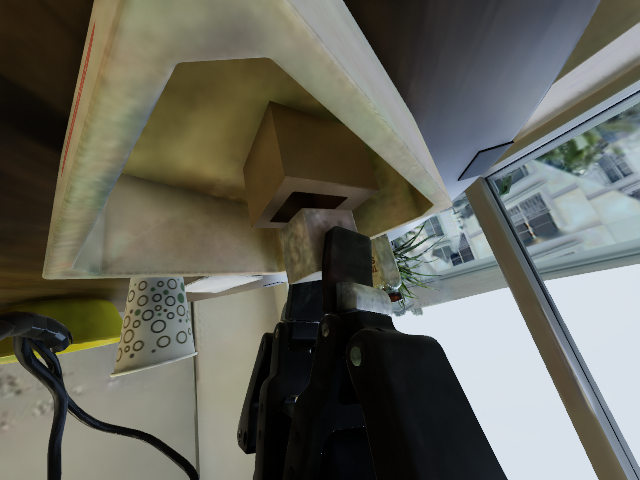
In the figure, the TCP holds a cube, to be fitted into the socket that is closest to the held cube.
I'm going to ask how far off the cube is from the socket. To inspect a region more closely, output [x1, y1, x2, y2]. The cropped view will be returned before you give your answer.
[230, 140, 380, 290]
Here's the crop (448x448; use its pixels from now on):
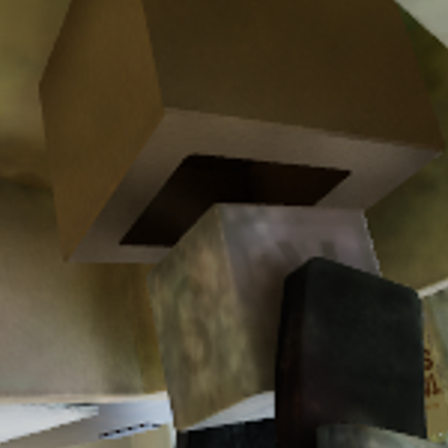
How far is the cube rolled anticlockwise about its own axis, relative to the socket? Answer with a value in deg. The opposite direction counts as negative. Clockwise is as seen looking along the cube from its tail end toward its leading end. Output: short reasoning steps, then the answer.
Across its leading end, its midline runs from (174, 240) to (316, 241)
Matched to the socket, that would run from (175, 240) to (316, 242)
So it's rolled about 1° anticlockwise
Final answer: 1
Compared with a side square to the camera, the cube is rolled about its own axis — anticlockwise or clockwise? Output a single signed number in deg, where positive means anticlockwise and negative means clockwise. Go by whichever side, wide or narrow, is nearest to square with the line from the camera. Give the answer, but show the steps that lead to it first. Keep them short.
Across its leading end, its midline runs from (174, 240) to (316, 241)
Square to the camera, that would run from (169, 260) to (331, 222)
So it's rolled about 34° clockwise
Final answer: -34
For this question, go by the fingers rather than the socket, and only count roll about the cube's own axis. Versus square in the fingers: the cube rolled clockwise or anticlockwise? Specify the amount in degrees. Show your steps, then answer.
Across its leading end, its midline runs from (174, 240) to (316, 241)
Square in the fingers, that would run from (174, 240) to (316, 241)
So it's rolled about 0°
Final answer: 0°
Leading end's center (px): (250, 241)
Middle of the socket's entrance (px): (232, 209)
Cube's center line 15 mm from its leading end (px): (268, 319)
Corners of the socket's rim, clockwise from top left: (188, 152), (355, 170), (262, 248), (116, 245)
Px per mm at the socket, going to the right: 5.6
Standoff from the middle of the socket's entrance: 5.3 mm
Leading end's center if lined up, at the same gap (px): (238, 236)
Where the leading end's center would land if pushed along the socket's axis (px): (244, 215)
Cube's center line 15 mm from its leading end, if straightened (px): (268, 319)
